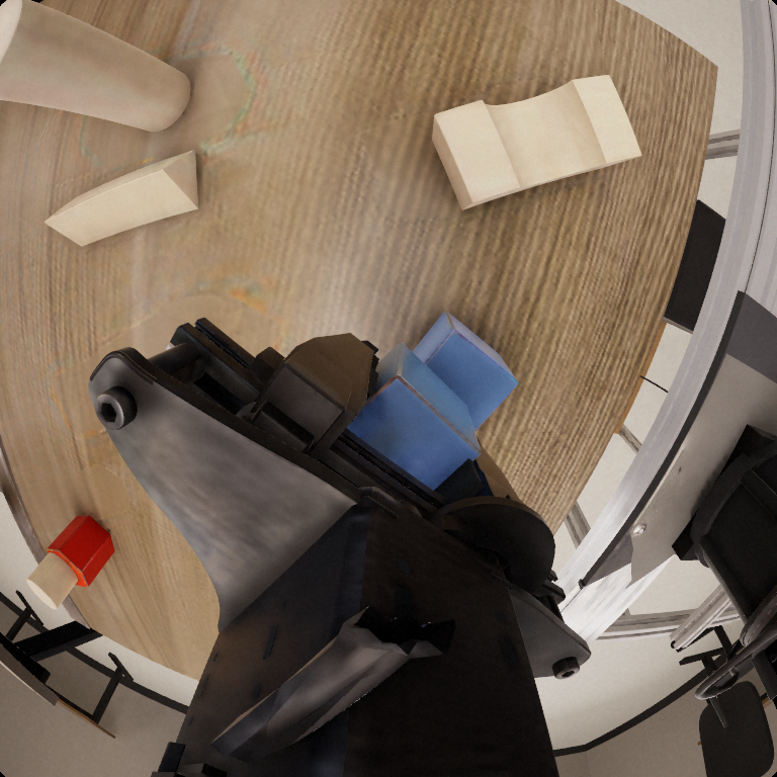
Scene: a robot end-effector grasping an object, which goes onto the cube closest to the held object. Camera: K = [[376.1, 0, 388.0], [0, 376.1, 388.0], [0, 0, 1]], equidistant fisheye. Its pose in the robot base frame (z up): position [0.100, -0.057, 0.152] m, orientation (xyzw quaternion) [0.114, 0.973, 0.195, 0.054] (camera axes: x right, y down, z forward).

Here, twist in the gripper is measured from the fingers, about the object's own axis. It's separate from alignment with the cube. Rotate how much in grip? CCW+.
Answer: +5°
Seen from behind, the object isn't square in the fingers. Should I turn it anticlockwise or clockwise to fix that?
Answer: anticlockwise
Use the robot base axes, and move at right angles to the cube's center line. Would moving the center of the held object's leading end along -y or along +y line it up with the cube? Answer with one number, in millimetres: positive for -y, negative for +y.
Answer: -2.1
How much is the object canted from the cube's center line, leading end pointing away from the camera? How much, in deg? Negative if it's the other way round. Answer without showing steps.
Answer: 2
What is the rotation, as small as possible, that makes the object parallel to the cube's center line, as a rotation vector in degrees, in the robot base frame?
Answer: [-2, 0, 0]
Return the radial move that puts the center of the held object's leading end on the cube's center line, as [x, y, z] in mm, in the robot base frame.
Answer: [-18.3, 2.1, 0.0]
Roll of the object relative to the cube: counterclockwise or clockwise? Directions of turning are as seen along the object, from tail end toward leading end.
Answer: Clockwise
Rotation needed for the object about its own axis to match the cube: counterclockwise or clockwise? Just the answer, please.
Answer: Counterclockwise
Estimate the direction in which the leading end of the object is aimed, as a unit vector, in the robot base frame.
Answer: [0.01, 0.03, -1.00]
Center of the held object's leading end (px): [400, 404]
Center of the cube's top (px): [458, 392]
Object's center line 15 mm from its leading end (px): [398, 426]
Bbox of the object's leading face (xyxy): [334, 338, 467, 462]
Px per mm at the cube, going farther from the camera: 2.9
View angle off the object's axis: 24°
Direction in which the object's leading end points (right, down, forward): [0.06, -0.36, 0.93]
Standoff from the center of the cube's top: 5.1 mm
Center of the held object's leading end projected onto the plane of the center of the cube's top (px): [401, 398]
